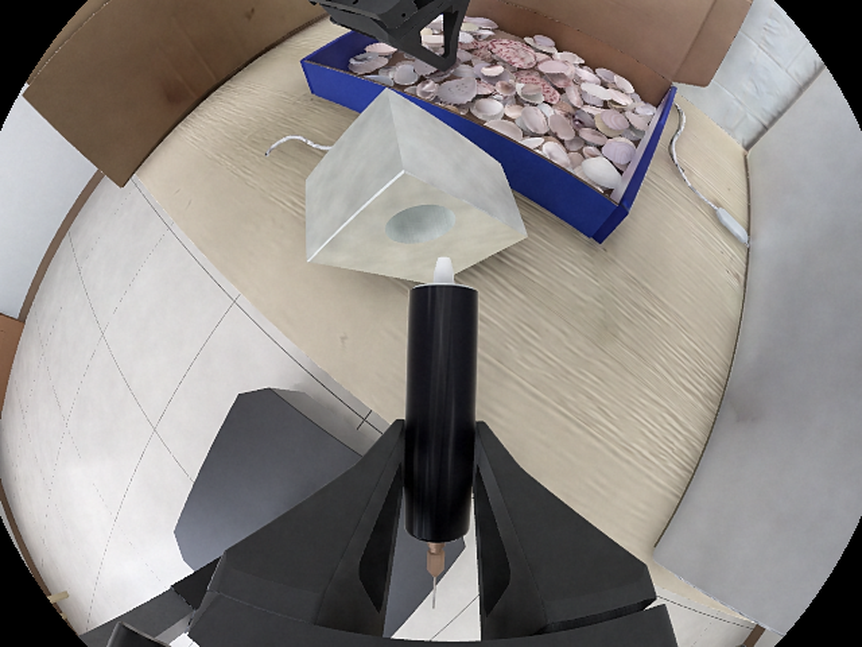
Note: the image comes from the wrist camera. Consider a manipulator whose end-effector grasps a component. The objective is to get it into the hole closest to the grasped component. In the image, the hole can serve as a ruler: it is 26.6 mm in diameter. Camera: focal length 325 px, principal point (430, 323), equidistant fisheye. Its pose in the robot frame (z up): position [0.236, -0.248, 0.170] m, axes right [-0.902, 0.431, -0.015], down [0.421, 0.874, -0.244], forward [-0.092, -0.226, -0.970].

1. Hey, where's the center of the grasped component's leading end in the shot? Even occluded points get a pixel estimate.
(444, 258)
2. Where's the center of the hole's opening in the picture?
(420, 225)
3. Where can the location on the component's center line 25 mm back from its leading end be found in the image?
(442, 330)
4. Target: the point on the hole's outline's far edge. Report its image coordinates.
(424, 241)
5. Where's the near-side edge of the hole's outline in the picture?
(415, 206)
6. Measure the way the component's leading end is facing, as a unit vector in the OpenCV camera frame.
[0.02, -1.00, 0.10]
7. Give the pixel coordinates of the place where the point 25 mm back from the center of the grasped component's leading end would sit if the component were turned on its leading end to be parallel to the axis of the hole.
(459, 327)
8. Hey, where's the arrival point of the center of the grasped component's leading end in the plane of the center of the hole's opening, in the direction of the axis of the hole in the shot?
(435, 220)
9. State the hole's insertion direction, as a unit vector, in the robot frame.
[-0.25, -0.97, 0.00]
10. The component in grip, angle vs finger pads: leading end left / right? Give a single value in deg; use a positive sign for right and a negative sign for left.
0
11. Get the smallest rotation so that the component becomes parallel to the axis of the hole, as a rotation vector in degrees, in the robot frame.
[8, -2, 12]
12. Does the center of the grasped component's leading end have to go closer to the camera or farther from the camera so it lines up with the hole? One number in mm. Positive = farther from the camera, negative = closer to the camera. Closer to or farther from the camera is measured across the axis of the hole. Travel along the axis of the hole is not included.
1.4
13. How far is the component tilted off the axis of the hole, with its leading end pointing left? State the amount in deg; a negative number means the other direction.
-13
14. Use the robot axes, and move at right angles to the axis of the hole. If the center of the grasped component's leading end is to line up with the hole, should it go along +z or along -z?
-z
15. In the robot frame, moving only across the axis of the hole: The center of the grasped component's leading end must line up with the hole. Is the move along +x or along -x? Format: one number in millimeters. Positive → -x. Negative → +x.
-5.3
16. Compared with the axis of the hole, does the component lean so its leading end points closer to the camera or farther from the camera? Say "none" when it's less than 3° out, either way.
closer
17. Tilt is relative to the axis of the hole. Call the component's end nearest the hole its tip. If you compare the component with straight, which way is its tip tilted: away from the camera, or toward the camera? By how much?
Toward the camera, 8 degrees
